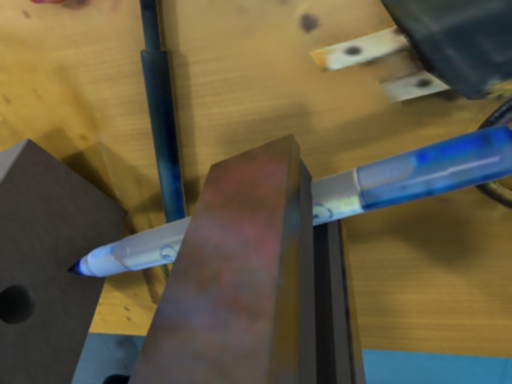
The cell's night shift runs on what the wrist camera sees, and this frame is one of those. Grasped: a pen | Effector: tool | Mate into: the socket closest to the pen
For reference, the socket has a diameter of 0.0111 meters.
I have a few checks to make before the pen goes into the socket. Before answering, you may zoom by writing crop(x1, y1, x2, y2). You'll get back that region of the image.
crop(0, 164, 220, 384)
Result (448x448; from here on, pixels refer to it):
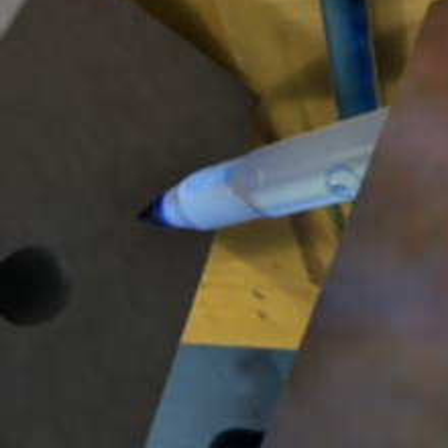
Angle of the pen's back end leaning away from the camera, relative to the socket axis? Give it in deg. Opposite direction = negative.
-1
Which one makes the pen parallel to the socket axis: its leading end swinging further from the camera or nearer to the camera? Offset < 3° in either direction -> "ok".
ok
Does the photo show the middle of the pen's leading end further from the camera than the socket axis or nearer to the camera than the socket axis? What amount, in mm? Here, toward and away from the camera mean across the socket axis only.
Further, 15 mm
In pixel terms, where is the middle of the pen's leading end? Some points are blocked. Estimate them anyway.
(138, 218)
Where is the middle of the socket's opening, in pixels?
(34, 285)
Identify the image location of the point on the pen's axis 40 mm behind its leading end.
(329, 165)
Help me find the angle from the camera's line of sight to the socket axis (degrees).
31°
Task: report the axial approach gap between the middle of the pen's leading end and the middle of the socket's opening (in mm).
4 mm
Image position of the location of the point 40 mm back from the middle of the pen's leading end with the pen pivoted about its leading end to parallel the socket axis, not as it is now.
(332, 165)
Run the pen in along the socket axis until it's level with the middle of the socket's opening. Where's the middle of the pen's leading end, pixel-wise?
(121, 222)
